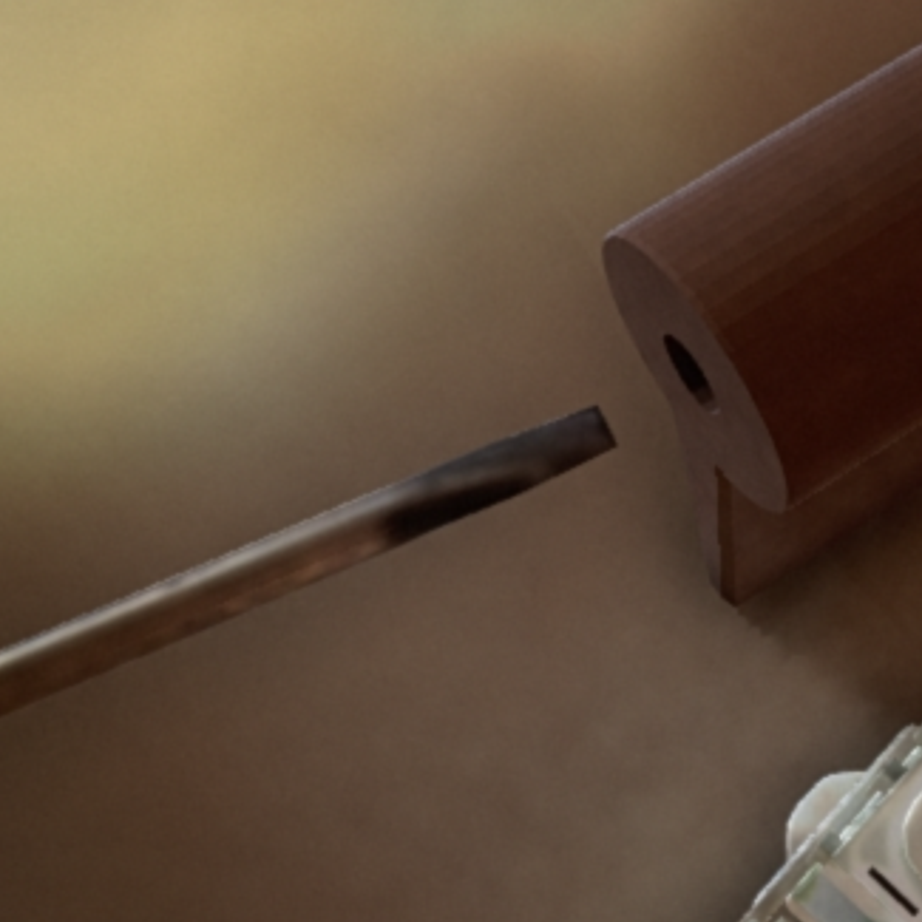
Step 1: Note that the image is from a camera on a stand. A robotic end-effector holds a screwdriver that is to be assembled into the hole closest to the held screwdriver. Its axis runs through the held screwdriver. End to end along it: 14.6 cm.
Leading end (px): [607, 425]
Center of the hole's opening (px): [690, 374]
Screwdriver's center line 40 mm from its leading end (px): [142, 623]
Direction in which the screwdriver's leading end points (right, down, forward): [0.92, -0.37, 0.14]
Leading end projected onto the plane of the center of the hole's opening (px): [691, 372]
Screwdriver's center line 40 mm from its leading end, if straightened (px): [176, 694]

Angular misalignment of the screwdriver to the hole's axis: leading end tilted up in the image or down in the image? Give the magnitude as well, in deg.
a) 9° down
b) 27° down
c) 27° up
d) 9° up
a

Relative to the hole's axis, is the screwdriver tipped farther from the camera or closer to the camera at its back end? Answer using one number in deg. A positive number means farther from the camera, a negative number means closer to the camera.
0
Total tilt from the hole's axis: 9°
